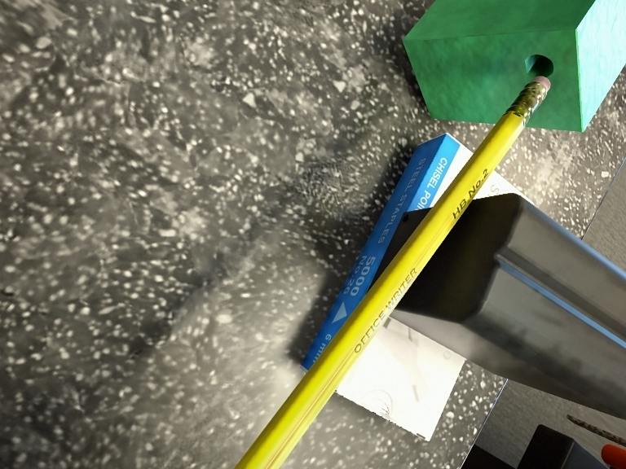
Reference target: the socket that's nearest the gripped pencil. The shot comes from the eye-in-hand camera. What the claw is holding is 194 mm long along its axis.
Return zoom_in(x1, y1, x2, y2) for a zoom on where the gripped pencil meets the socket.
zoom_in(480, 40, 600, 160)
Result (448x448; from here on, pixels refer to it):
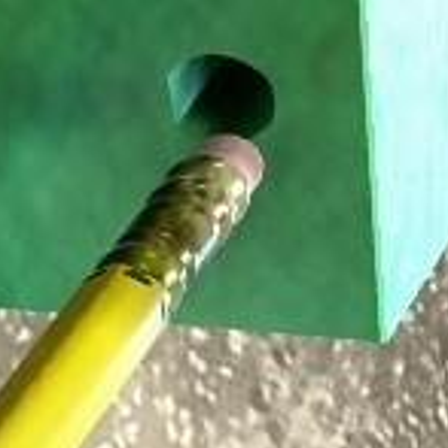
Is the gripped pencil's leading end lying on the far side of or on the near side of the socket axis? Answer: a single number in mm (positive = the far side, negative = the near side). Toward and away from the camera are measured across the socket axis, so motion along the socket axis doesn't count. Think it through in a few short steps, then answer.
Leading end at [229, 161], socket at [217, 100]
Gap along the axis ≈ 5.2 mm
Pushed straight in, it lands at [255, 122]
Its miss has a component of 2.5 px to the far side
Scale that way ≈ 9.55 px/mm
Offset = 2.5 / 9.55 = 0.3 mm
So: 0.3
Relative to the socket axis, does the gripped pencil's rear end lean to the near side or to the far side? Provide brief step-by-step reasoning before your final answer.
If it were straight, the gripped pencil would be seen about 45° from end-on
It's seen about 39° from end-on
Its rear end leans 45 - 39 = 6° to the near side, so its leading end points to the far side
So: near side
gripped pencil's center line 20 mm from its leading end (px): [124, 301]
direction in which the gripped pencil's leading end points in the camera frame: [0.62, -0.71, 0.33]
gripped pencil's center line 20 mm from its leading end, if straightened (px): [122, 318]
